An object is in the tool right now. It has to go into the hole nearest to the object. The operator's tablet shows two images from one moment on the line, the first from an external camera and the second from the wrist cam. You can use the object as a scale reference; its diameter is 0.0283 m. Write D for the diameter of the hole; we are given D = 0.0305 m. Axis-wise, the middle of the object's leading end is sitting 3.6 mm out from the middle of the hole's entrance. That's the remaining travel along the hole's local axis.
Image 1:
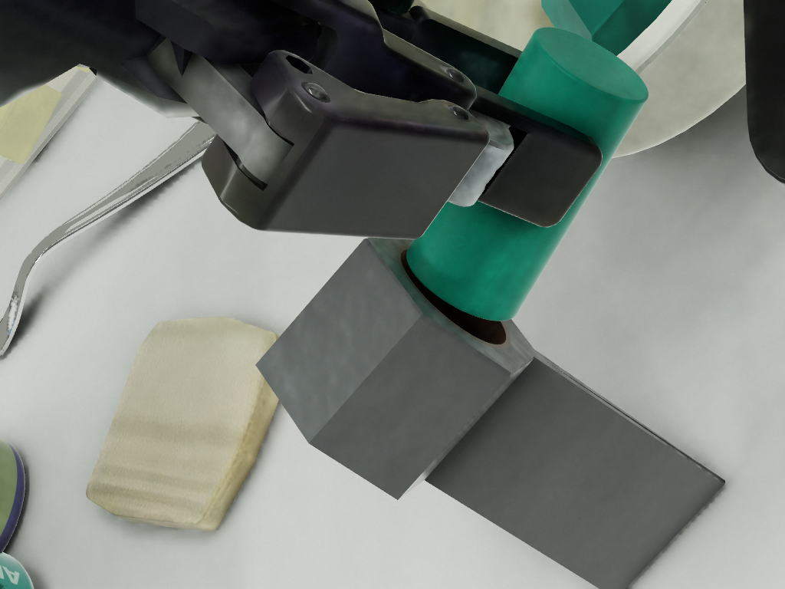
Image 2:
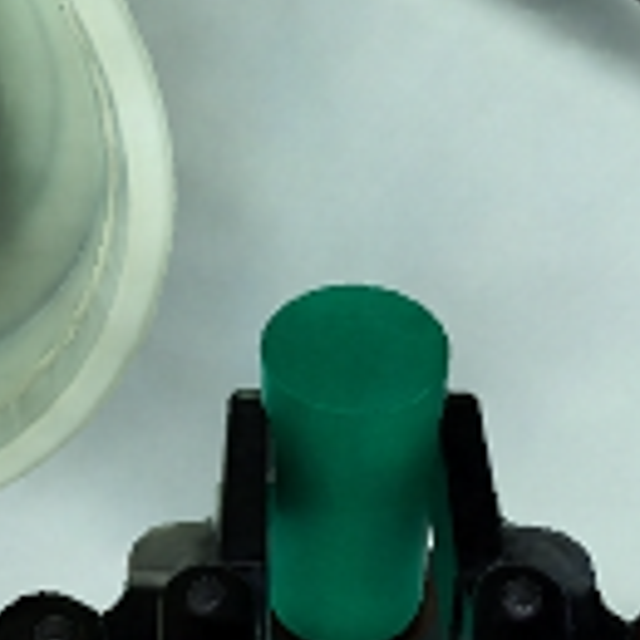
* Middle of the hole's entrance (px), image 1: [453, 296]
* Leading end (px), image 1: [461, 283]
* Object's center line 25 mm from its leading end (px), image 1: [515, 192]
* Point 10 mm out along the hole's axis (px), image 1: [482, 264]
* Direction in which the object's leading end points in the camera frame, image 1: [-0.46, 0.79, 0.40]
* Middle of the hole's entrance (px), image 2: [345, 596]
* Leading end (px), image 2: [344, 583]
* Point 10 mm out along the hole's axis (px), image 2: [347, 554]
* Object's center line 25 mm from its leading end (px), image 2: [348, 494]
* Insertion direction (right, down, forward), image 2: [-0.01, 0.88, 0.48]
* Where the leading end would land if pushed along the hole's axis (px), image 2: [344, 598]
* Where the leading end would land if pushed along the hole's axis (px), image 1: [451, 294]
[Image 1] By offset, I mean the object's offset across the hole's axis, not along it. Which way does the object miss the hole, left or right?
left
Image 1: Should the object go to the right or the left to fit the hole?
It should go to the right.
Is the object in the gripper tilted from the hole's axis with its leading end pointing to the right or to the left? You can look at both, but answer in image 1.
Right
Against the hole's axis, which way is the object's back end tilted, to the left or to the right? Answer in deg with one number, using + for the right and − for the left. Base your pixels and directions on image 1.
-10
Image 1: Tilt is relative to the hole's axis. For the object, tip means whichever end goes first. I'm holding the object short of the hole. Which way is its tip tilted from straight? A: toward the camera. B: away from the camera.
B
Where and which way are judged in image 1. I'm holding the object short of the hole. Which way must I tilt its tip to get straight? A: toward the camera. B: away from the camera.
A
